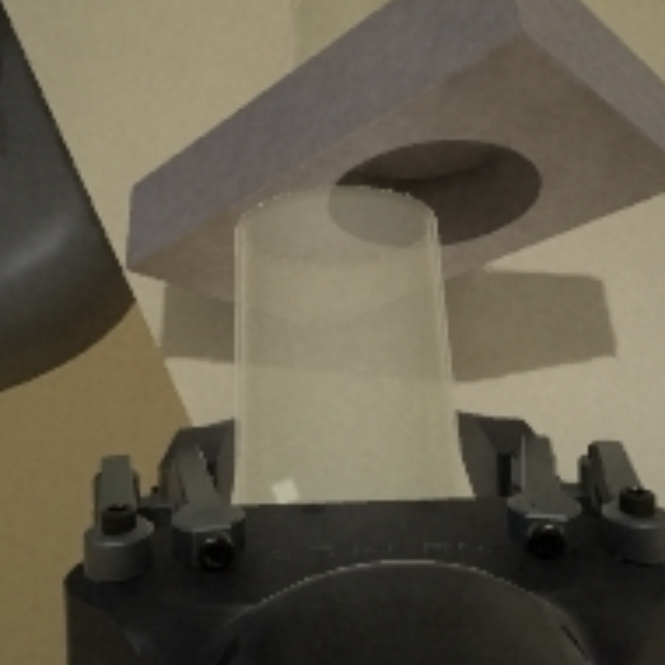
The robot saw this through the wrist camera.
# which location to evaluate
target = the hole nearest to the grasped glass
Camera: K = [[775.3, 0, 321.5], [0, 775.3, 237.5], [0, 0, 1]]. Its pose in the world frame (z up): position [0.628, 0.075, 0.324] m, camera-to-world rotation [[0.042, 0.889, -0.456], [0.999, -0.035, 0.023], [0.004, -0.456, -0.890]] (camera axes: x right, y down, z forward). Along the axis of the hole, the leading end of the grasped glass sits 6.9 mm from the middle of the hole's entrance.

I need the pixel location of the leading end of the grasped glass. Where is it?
(336, 230)
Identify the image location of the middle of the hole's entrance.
(433, 200)
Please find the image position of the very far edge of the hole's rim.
(431, 246)
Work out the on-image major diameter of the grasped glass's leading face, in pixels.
201 px
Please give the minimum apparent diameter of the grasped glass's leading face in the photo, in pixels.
80 px
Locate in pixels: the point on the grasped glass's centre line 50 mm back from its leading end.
(344, 388)
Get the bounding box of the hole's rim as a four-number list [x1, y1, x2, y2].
[327, 140, 541, 247]
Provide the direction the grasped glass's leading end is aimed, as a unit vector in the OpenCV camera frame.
[-0.04, -0.92, 0.39]
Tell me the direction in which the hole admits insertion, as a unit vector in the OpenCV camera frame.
[-0.04, -0.89, 0.46]
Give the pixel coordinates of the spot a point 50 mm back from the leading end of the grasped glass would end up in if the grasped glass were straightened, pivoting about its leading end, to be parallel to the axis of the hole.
(344, 385)
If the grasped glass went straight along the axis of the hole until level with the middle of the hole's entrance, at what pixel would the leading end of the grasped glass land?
(334, 210)
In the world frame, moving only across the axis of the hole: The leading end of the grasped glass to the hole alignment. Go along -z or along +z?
+z
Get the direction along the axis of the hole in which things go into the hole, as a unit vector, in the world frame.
[-1.00, 0.00, 0.00]
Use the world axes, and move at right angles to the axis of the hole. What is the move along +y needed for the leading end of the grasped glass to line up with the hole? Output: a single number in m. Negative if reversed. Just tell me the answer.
0.031
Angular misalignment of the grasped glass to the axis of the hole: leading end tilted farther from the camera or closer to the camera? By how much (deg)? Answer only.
Closer, 4 degrees
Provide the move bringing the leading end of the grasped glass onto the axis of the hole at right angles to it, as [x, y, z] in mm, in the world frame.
[0.0, 30.8, 4.5]
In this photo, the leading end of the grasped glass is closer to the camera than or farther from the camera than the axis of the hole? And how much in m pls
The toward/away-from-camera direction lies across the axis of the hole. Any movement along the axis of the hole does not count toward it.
Unclear from this view: probably between 0.006 m closer and 0.004 m farther. I'd look again from closer, or from another side.
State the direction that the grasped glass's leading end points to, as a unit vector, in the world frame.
[-1.00, 0.00, 0.08]
